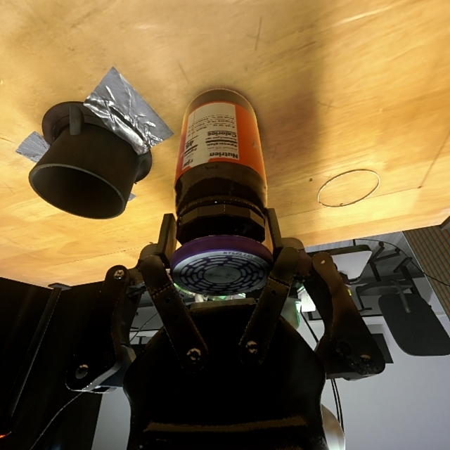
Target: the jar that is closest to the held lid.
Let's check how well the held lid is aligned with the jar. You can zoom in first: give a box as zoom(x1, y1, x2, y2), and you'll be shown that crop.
zoom(140, 160, 320, 340)
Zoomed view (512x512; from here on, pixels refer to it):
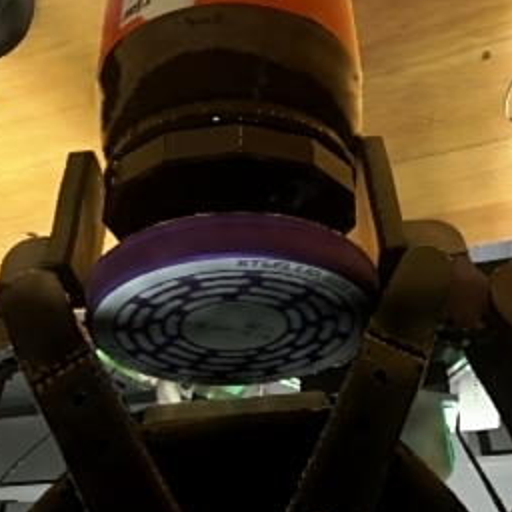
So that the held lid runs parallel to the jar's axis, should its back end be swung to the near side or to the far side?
far side
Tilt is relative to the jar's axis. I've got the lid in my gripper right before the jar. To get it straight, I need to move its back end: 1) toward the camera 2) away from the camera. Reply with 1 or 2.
2
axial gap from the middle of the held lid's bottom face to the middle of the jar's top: 16.0 mm
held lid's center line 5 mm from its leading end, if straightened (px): [233, 318]
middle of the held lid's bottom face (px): [233, 297]
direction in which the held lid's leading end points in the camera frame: [-0.04, -0.77, 0.64]
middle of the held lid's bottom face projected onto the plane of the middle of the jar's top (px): [232, 235]
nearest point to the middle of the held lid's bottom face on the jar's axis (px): [231, 287]
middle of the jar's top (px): [230, 224]
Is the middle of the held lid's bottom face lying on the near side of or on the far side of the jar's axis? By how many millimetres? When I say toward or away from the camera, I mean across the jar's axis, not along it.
far side, 5.9 mm
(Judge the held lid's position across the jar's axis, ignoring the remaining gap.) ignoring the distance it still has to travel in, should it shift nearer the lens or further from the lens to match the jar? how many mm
nearer the lens, 5.9 mm
